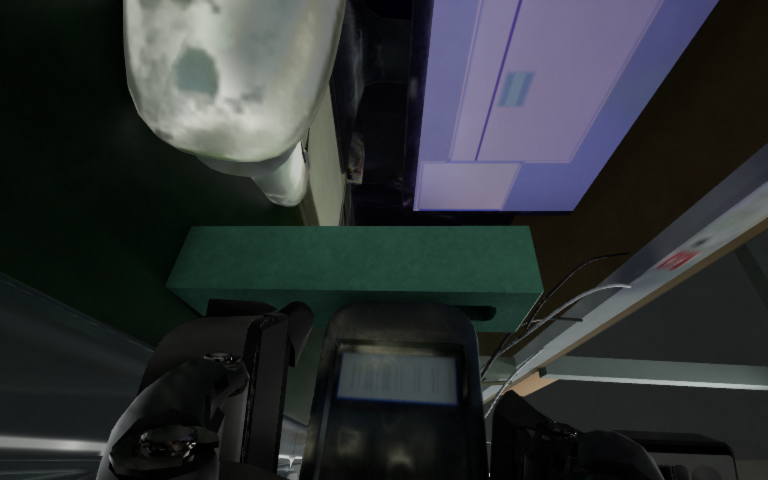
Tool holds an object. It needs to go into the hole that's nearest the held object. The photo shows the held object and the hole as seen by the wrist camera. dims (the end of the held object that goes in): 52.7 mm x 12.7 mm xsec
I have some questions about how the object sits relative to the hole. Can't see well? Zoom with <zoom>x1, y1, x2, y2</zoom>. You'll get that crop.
<zoom>190, 80, 590, 480</zoom>
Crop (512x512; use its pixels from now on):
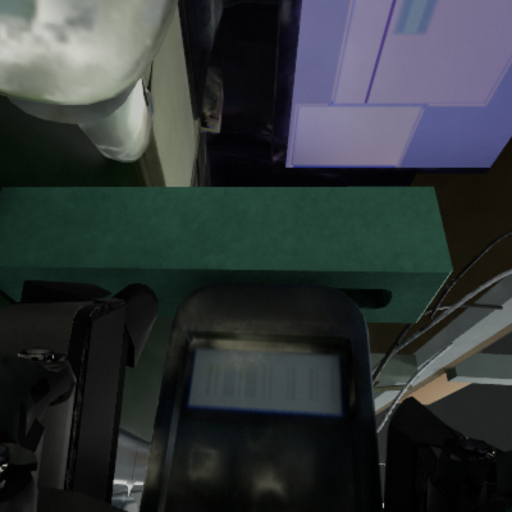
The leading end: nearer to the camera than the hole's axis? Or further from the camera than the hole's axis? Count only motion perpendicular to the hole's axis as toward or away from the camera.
nearer
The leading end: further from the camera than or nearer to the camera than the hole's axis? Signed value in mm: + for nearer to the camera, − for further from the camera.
+9.2
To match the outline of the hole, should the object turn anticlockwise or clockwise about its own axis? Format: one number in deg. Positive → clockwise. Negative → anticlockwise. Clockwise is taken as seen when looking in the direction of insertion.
+0.7
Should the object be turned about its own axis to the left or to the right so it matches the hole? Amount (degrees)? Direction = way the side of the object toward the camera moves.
right, 0.7°
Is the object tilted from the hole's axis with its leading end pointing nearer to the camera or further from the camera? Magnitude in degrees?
further, 1.4°
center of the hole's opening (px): (298, 298)
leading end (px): (270, 287)
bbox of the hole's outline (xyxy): [204, 286, 395, 309]
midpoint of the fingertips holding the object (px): (260, 418)
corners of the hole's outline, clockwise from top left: (204, 286), (395, 289), (385, 309), (211, 306)
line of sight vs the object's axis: 64.8°
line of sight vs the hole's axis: 67.3°
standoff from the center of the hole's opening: 0.8 mm
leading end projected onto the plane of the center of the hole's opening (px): (270, 285)
